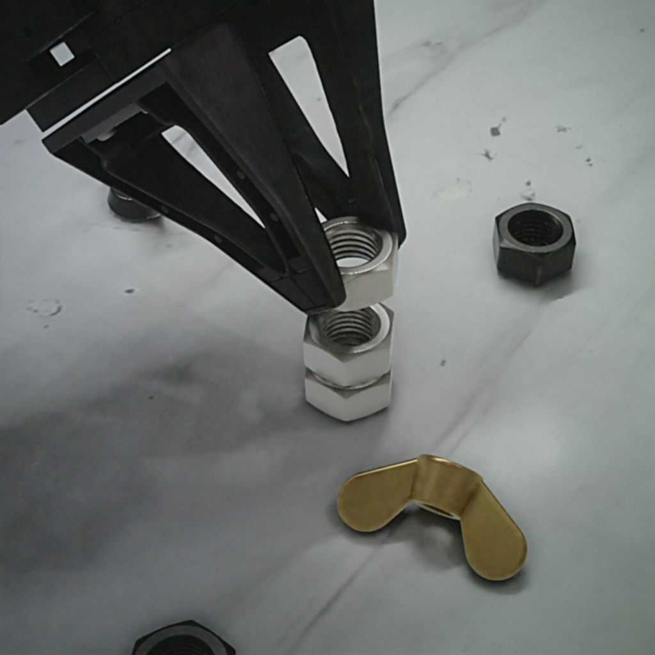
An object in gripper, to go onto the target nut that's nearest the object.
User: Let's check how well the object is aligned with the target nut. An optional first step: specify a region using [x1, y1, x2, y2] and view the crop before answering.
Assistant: [260, 180, 460, 380]
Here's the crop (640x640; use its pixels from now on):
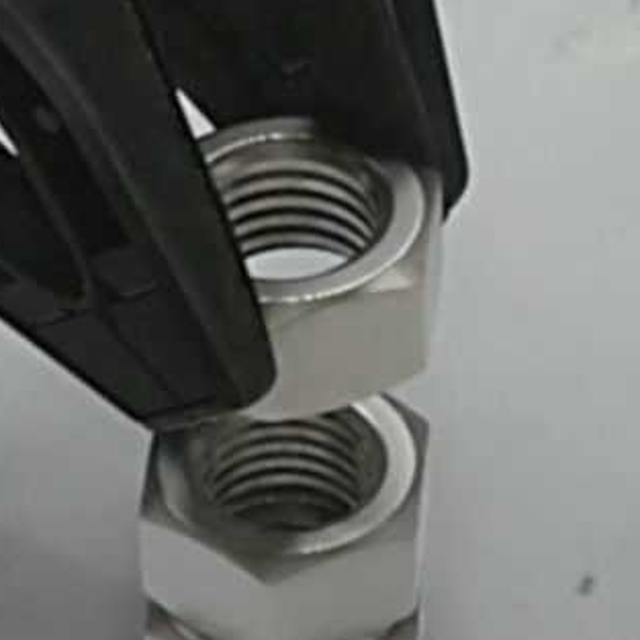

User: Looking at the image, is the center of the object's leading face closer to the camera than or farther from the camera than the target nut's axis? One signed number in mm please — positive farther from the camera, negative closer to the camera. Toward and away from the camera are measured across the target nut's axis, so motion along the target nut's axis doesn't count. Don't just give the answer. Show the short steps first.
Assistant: Bottom at [292, 318], target nut at [287, 456]
Gap along the axis ≈ 16.4 mm
Pushed straight on, it lands at [293, 457]
Its miss has a component of 1.1 px closer to the camera
Scale that way ≈ 8.55 px/mm
Offset = 1.1 / 8.55 = 0.1 mm
=> -0.1

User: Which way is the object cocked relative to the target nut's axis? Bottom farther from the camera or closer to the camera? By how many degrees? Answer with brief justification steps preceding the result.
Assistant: If it were straight, the object would be seen about 46° from end-on
It's seen about 47° from end-on
Its upper end leans 47 - 46 = 1° farther from the camera, so its bottom points closer to the camera
=> 1° closer
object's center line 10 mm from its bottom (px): [286, 226]
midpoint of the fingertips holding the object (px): [300, 294]
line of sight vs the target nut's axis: 44°
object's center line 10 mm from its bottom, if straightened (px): [292, 227]
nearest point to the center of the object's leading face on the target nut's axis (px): [287, 317]
